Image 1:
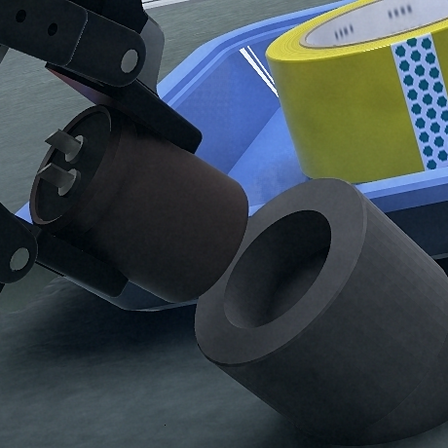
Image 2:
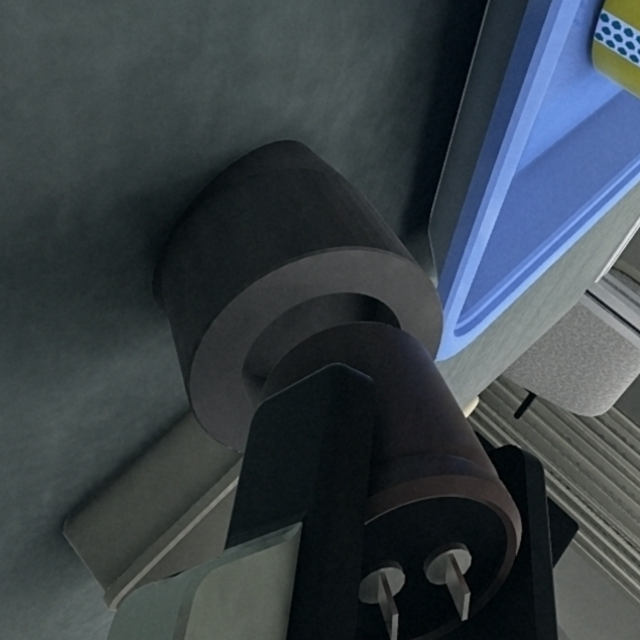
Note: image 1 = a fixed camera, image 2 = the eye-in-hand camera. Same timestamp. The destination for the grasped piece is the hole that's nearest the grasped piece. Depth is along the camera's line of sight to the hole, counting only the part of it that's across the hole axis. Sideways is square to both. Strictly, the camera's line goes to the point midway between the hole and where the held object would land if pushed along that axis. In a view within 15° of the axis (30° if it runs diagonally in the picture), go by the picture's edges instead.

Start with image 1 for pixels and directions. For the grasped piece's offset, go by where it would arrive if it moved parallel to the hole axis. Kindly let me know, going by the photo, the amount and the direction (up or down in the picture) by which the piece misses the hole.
Down, 6.3 mm
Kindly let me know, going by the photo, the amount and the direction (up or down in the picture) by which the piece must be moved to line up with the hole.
Up, 6.3 mm
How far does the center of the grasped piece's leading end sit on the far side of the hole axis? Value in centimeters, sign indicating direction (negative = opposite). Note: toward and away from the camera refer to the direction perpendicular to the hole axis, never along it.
+0.38
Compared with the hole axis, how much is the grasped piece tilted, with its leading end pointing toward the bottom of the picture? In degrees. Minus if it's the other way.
-8
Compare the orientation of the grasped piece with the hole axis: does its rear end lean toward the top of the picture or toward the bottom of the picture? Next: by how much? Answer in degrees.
8 degrees down
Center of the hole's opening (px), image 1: (276, 268)
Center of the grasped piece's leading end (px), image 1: (204, 242)
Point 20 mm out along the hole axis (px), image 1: (220, 221)
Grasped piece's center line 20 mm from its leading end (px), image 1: (137, 203)
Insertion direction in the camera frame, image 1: [0.63, 0.55, 0.55]
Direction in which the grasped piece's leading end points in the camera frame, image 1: [0.71, 0.43, 0.56]
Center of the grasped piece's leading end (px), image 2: (348, 395)
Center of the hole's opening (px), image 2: (325, 361)
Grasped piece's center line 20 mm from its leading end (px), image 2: (378, 475)
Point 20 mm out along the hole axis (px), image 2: (359, 430)
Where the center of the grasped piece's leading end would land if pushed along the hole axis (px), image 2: (318, 336)
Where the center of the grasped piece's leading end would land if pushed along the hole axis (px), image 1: (253, 283)
